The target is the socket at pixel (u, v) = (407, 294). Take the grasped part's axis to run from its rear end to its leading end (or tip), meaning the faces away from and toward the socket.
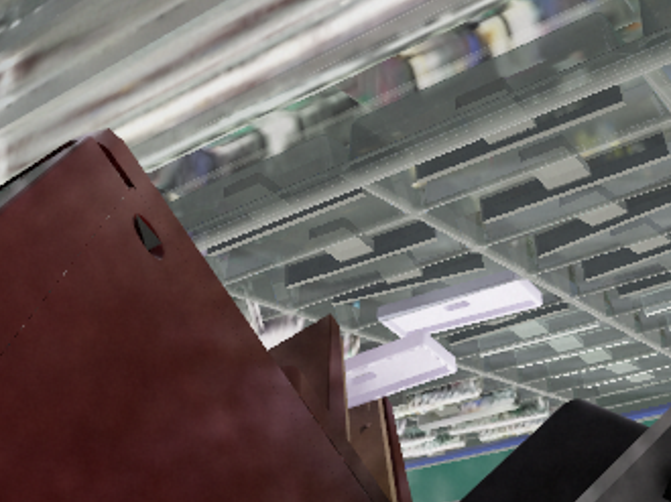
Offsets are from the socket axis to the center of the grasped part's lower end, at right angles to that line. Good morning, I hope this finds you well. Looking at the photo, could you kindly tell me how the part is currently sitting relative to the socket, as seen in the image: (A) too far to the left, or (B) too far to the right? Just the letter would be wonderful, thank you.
A
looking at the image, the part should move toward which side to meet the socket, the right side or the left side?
the right side
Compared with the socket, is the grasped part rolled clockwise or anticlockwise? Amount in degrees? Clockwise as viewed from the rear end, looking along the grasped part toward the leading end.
Anticlockwise, 0.9°
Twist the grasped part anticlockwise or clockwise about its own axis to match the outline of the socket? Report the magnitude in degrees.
Clockwise, 0.9°
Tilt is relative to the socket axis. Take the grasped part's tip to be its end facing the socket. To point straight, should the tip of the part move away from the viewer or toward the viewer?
toward
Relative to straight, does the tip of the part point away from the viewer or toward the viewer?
away
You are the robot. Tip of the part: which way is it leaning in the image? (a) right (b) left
a
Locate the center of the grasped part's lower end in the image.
(361,371)
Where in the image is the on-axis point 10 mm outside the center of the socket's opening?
(415,342)
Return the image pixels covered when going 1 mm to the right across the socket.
4.9
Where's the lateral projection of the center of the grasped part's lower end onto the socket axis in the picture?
(418,364)
